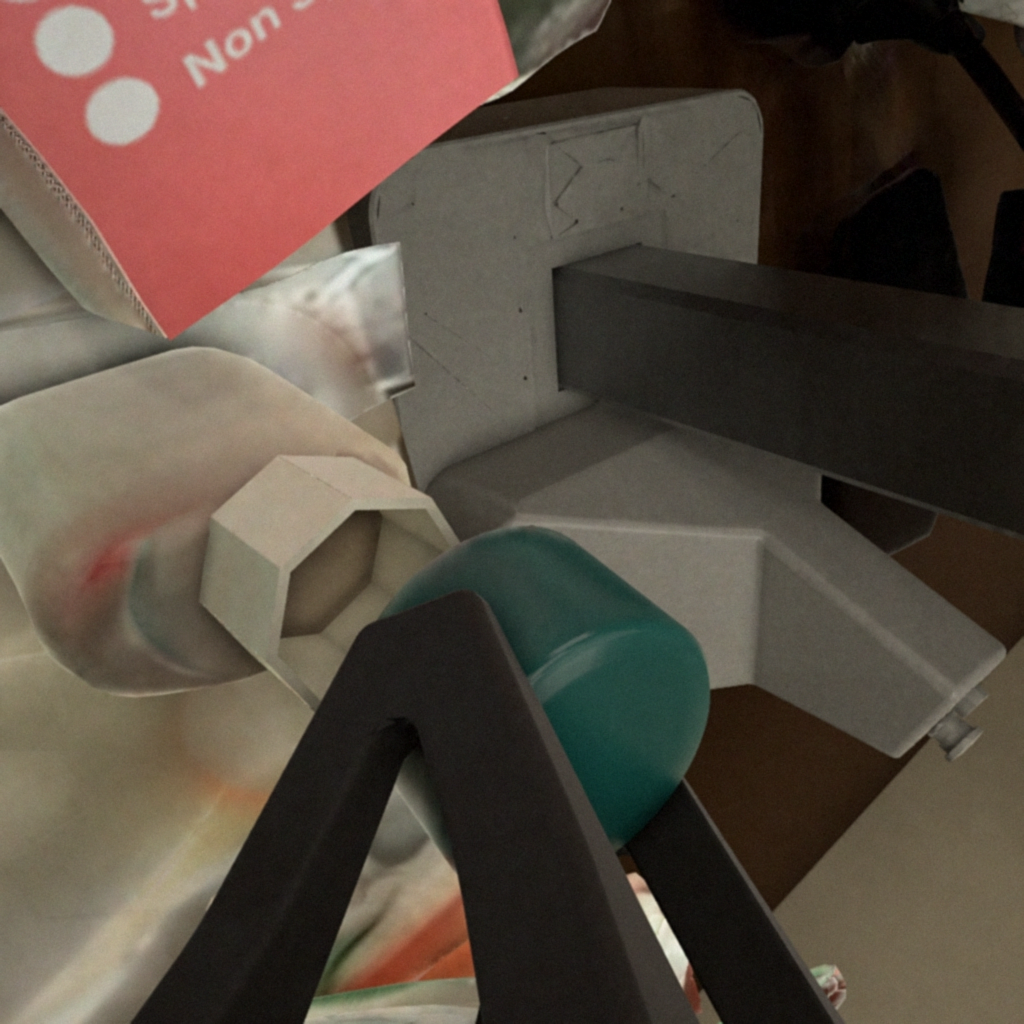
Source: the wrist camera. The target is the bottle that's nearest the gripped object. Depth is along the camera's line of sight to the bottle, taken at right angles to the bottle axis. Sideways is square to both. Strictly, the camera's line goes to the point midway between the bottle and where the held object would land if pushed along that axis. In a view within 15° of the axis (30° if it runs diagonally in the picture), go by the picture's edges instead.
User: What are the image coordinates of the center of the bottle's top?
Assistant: (374, 605)
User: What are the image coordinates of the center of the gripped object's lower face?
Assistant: (485, 655)
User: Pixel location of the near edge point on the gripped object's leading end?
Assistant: (396, 593)
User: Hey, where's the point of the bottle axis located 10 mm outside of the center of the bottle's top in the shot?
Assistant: (421, 637)
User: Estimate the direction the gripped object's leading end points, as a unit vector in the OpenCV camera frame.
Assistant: [-0.54, -0.44, 0.72]
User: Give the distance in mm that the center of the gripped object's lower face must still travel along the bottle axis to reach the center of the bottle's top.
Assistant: 12 mm
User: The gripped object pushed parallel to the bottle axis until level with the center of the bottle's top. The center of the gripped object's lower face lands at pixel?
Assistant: (427, 617)
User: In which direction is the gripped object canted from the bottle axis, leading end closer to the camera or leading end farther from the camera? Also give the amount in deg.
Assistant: 1° farther
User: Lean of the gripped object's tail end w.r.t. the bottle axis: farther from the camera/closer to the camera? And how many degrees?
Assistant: 1° closer
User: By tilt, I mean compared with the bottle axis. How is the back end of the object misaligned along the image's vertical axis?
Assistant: Tilted down
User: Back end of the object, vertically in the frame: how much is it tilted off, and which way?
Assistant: 9°, down
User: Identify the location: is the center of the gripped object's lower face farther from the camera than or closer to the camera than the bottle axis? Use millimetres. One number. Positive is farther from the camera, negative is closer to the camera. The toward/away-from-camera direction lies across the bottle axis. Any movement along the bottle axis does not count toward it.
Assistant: +9
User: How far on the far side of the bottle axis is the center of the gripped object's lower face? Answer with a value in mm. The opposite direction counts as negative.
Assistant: +9
